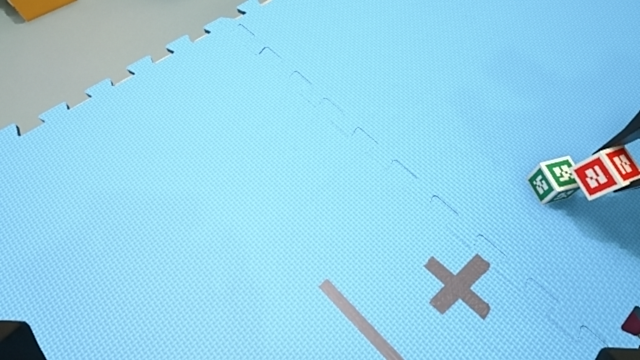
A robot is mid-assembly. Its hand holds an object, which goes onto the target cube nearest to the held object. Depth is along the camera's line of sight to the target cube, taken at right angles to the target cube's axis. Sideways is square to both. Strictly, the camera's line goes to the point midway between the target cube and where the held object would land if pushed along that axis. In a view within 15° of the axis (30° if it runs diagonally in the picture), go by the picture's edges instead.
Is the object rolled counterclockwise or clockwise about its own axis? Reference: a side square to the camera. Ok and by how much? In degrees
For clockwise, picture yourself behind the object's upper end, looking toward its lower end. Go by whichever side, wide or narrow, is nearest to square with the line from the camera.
Clockwise, 3°
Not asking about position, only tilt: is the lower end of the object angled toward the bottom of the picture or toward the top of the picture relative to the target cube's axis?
Up
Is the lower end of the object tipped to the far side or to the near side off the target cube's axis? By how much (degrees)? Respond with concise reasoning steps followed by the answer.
Lower end at x=589, y=180
30 mm back along its center line: x=620, y=165
If it were straight, that would be at x=611, y=163
The difference has a component of 4.9 px to the far side
At about 0.91 px/mm, that's 4.9 / 0.91 = 5.4 mm
Its upper end leans asin(5.4 / 30) = 10° that way, so its lower end points to the near side
Answer: Near side, 10°
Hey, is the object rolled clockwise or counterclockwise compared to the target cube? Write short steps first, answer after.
Across its lower end, its midline runs from x=579, y=164 to x=600, y=196
Matched to the target cube, that would run from x=581, y=164 to x=598, y=196
So it's rolled about 8° counterclockwise
Answer: Counterclockwise
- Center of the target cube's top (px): x=563, y=173
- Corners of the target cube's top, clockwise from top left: x=539, y=162, x=569, y=155, x=588, y=183, x=557, y=191
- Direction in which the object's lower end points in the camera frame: [-0.28, 0.41, 0.87]
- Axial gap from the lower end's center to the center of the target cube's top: 20.0 mm
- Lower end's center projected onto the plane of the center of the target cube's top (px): x=577, y=190
